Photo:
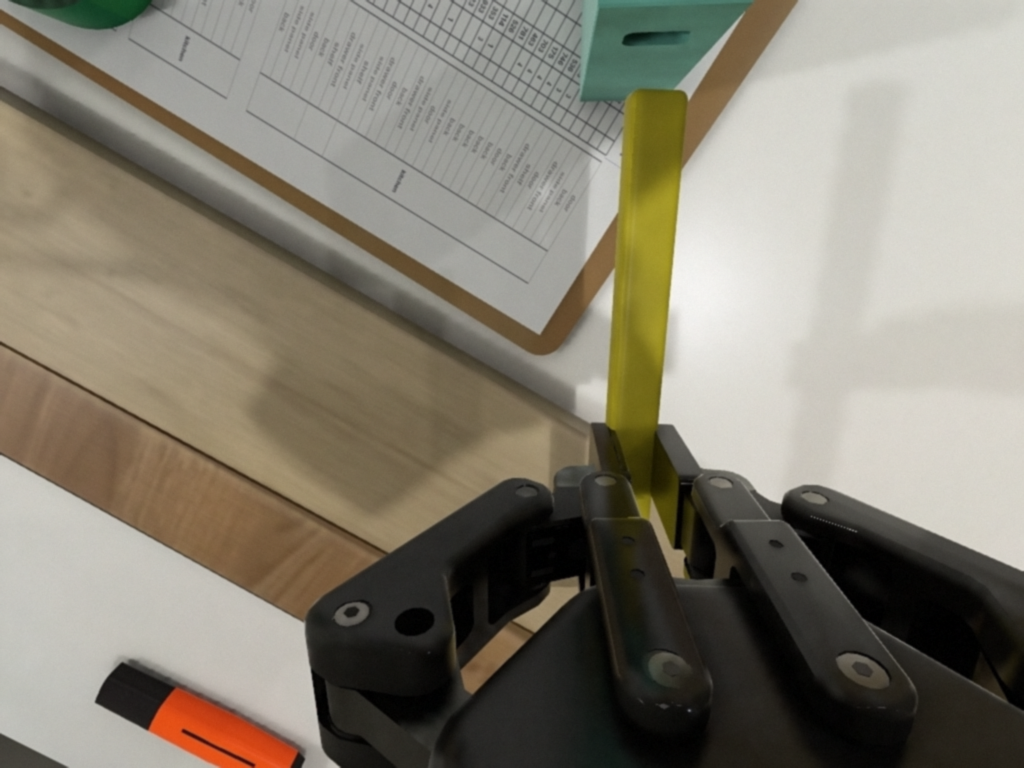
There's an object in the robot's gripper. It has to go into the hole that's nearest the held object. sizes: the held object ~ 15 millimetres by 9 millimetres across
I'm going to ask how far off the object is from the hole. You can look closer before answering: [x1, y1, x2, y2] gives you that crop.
[460, 0, 870, 410]
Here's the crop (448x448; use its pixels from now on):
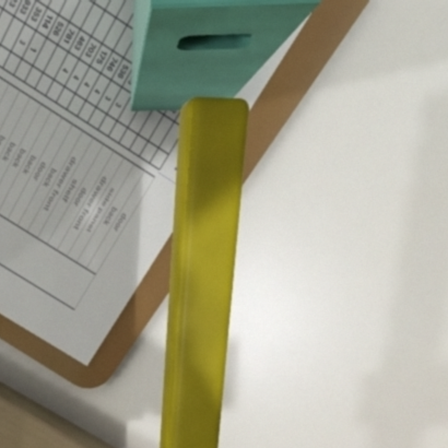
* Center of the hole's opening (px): (214, 42)
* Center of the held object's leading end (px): (215, 99)
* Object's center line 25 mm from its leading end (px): (206, 212)
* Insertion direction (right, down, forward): [0.00, -0.95, -0.30]
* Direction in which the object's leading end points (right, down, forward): [0.00, -0.96, -0.29]
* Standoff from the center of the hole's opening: 12.3 mm
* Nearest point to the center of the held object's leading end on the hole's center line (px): (210, 101)
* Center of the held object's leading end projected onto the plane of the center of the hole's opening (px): (219, 39)
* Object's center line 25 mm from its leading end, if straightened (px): (207, 213)
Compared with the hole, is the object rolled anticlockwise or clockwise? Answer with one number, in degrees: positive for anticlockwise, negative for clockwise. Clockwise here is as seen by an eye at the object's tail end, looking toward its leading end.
-13
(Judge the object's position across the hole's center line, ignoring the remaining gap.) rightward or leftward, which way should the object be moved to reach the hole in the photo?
leftward
